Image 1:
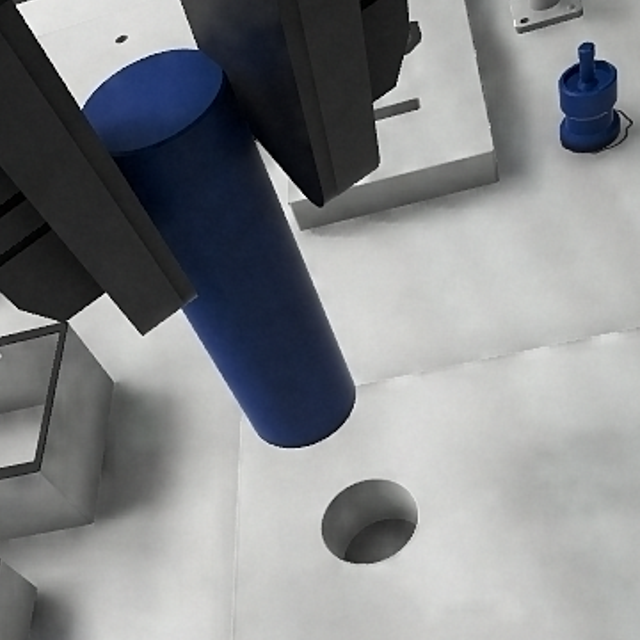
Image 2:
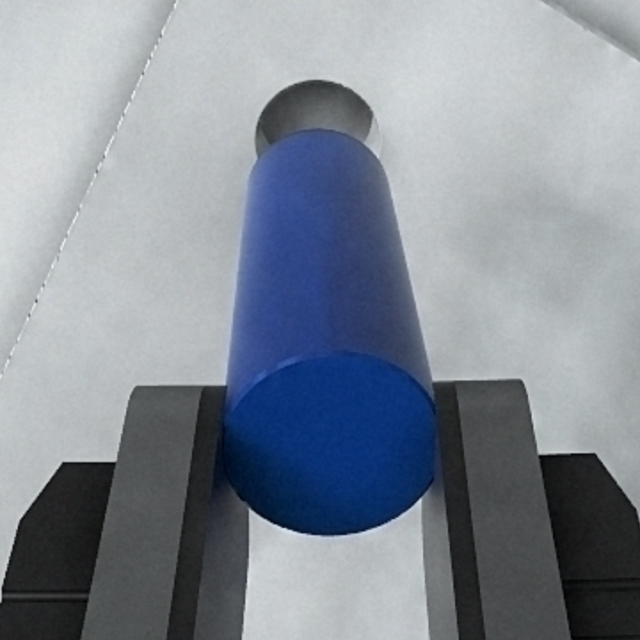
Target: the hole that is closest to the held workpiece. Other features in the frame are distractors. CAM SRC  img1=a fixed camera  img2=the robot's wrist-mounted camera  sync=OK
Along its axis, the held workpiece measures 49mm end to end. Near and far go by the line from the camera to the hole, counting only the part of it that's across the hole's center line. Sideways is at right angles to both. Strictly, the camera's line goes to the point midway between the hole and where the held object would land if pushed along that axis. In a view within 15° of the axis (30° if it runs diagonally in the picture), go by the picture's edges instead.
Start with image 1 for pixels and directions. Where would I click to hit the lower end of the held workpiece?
[303, 404]

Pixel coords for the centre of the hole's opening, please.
[369, 520]

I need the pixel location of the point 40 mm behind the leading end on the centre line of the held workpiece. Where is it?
[187, 175]

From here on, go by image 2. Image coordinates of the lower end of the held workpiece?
[318, 197]

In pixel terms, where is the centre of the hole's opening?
[318, 142]

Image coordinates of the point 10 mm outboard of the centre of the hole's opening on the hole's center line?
[319, 166]

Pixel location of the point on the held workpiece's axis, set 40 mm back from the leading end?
[329, 384]

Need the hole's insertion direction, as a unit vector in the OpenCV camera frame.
[-0.07, -0.48, 0.87]

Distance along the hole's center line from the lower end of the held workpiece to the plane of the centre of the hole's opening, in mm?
29.5 mm

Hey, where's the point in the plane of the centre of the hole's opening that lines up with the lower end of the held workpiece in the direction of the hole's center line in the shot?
[313, 119]

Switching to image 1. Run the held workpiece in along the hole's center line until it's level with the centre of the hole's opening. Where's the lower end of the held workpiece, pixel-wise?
[356, 510]

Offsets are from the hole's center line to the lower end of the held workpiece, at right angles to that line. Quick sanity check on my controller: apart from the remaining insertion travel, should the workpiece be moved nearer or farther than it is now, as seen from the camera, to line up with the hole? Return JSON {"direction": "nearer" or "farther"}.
{"direction": "nearer"}

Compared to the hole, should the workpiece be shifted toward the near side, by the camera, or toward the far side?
Toward the near side, 3.1 mm.
